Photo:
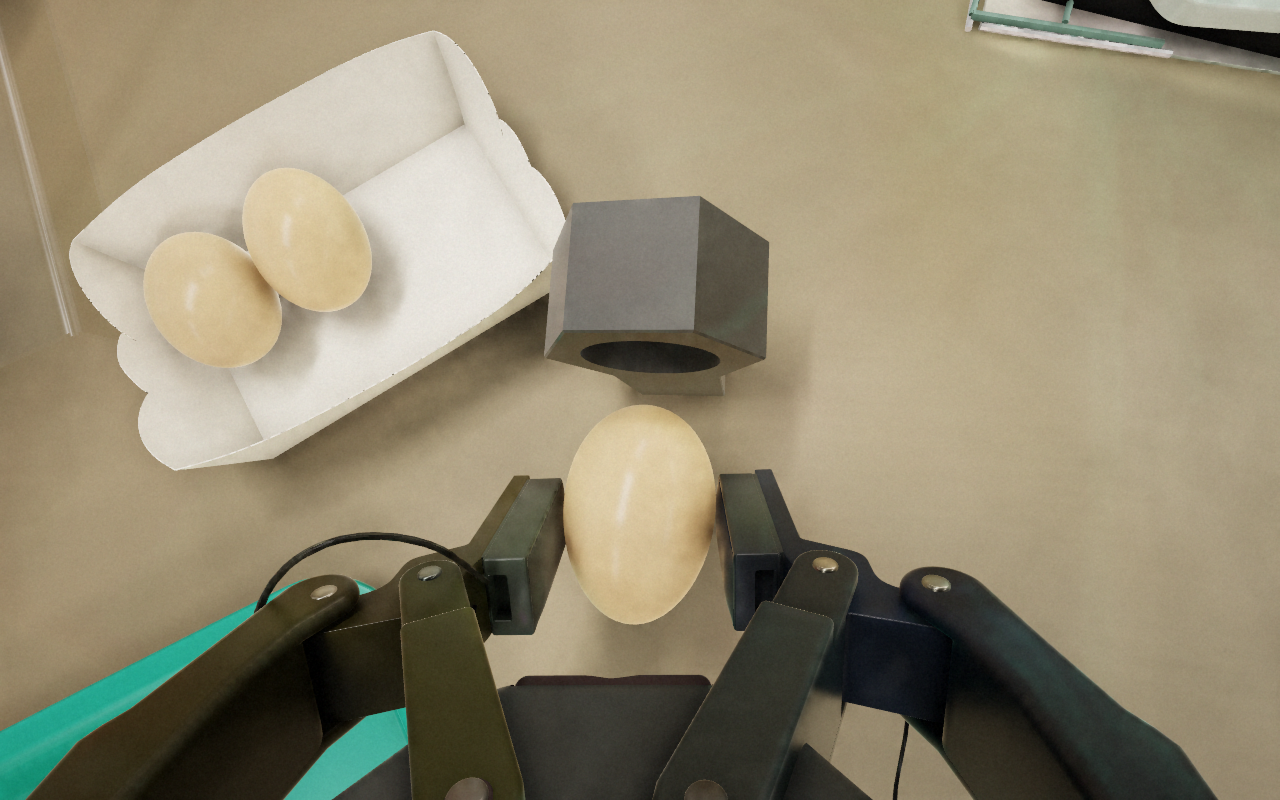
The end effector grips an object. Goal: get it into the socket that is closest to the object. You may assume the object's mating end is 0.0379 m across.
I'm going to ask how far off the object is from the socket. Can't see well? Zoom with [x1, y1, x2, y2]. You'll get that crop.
[490, 220, 970, 700]
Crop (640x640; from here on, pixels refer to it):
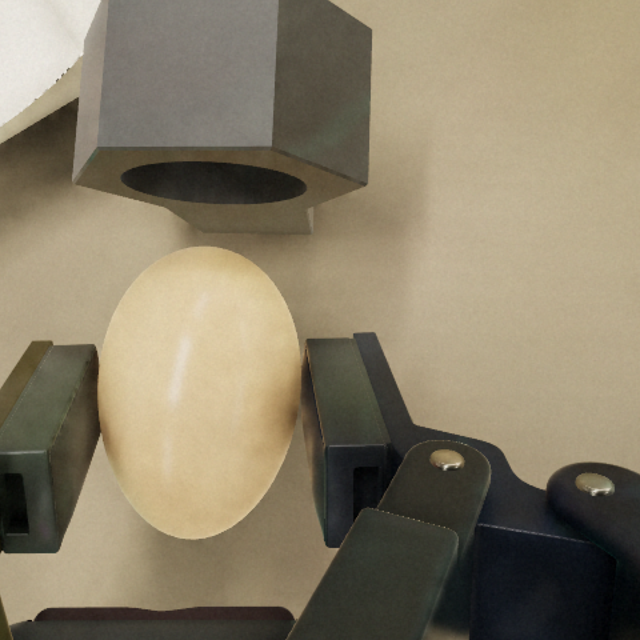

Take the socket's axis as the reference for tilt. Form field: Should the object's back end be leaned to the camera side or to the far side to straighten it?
The back end should be leaned 6.5° to the far side.

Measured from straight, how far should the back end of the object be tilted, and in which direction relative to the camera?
6.5°, away from the camera

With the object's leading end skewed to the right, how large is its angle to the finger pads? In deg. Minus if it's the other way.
+5.5

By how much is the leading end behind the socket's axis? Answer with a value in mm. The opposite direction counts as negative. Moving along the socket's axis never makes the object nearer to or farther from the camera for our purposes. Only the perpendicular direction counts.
+0.5

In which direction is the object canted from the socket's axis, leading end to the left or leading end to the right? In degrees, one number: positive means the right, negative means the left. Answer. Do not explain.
+1.2

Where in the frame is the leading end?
(210, 249)

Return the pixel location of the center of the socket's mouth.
(213, 185)

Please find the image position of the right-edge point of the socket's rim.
(306, 190)

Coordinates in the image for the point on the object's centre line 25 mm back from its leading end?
(201, 363)

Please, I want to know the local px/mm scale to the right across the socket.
4.5

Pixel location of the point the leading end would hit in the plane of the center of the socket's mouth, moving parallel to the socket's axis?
(213, 185)

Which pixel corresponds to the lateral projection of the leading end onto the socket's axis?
(209, 248)

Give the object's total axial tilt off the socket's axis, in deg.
6.7
